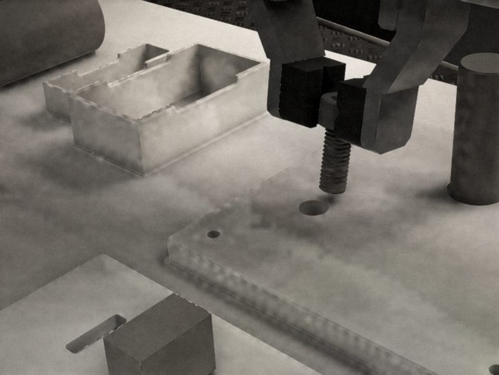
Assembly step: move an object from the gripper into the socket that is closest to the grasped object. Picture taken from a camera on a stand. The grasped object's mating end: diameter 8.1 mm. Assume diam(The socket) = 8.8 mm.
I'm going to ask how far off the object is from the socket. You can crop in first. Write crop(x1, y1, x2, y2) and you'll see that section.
crop(250, 100, 390, 240)
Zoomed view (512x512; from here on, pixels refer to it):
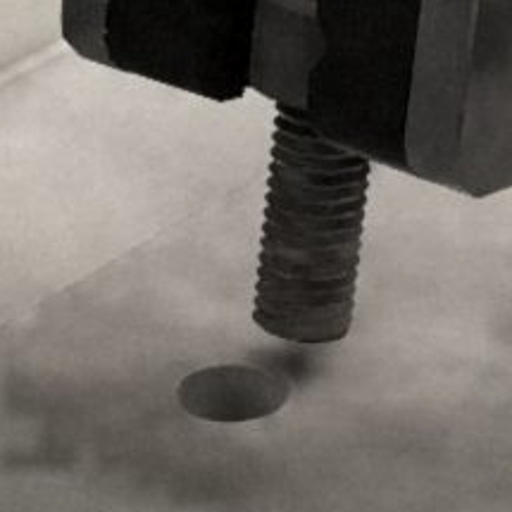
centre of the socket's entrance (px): (231, 392)
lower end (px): (301, 325)
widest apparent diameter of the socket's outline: 110 px
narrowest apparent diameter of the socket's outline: 56 px
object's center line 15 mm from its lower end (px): (321, 152)
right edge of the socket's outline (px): (286, 391)
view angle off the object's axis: 68 deg
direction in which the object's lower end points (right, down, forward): [-0.07, 0.92, 0.38]
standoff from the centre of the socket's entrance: 3.7 mm
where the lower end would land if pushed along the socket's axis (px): (301, 363)

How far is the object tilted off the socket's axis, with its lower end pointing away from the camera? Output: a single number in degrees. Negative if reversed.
-8

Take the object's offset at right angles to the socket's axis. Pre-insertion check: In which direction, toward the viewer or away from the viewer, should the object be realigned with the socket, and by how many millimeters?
Toward the viewer, 4.4 mm

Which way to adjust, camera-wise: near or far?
Near.
